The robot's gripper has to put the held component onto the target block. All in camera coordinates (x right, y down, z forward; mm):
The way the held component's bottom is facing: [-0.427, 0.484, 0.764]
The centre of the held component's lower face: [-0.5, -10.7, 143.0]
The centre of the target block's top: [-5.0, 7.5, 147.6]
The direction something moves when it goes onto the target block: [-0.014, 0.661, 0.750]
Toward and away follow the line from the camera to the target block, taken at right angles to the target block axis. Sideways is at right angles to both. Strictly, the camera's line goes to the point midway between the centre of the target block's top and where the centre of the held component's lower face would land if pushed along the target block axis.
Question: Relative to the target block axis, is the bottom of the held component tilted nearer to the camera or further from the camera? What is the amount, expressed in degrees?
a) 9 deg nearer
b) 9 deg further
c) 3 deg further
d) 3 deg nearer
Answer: b
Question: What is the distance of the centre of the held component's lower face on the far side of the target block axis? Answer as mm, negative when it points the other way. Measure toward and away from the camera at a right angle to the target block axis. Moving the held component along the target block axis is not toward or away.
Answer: 10.5
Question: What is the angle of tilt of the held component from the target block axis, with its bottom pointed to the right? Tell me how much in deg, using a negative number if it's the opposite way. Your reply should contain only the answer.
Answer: -24
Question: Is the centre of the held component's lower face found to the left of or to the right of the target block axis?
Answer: Right
